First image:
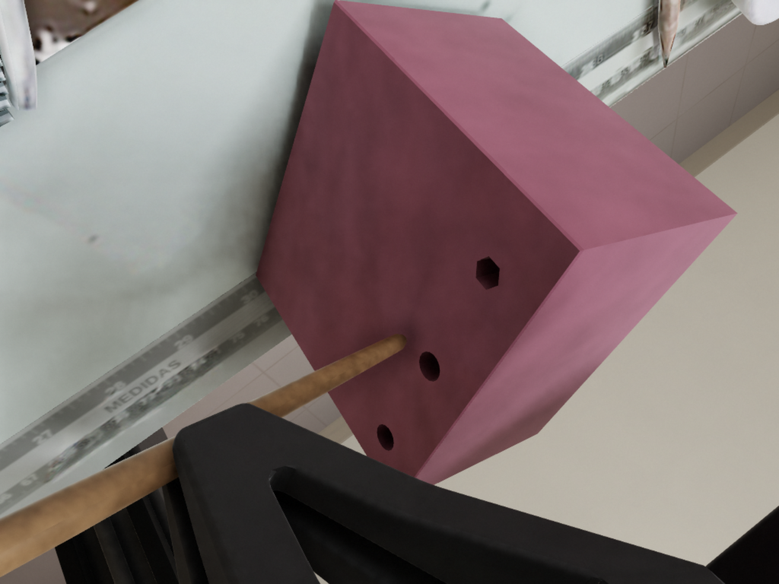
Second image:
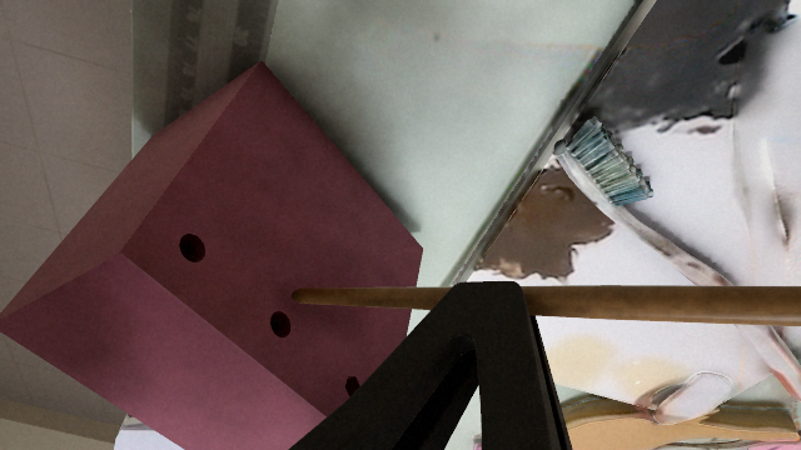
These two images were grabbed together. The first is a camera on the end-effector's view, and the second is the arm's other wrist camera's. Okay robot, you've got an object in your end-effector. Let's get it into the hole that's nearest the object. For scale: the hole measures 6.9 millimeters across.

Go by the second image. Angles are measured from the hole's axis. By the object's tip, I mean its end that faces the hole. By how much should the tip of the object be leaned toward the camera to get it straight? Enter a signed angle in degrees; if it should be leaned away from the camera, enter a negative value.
5°

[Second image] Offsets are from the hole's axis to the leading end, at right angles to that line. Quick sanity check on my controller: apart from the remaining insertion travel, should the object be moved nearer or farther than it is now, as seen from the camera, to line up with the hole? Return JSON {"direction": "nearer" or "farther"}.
{"direction": "nearer"}

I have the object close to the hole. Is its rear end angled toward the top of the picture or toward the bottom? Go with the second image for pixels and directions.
Bottom

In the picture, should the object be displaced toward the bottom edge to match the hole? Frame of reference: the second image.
Yes
